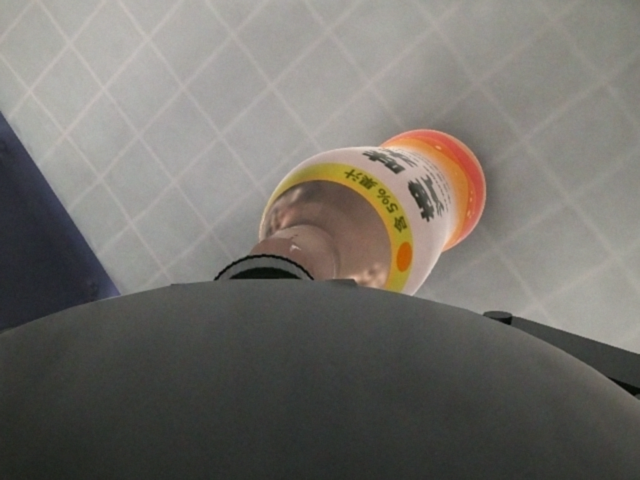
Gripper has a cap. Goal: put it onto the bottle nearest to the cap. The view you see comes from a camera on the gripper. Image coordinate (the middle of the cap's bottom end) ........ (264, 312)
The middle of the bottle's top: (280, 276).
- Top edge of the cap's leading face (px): (263, 252)
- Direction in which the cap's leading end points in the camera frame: [-0.08, -0.14, 0.99]
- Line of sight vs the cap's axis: 14 deg
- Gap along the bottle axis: 41.4 mm
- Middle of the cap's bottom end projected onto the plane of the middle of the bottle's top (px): (325, 270)
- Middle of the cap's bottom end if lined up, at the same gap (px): (211, 317)
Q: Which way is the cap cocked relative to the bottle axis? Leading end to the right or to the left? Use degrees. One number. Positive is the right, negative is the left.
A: -27
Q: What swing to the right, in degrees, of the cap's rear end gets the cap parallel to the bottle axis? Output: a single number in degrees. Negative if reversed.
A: -27
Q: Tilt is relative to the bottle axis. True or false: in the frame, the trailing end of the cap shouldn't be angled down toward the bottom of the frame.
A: False
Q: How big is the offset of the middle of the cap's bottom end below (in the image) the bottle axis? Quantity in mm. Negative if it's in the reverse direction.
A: -3.4
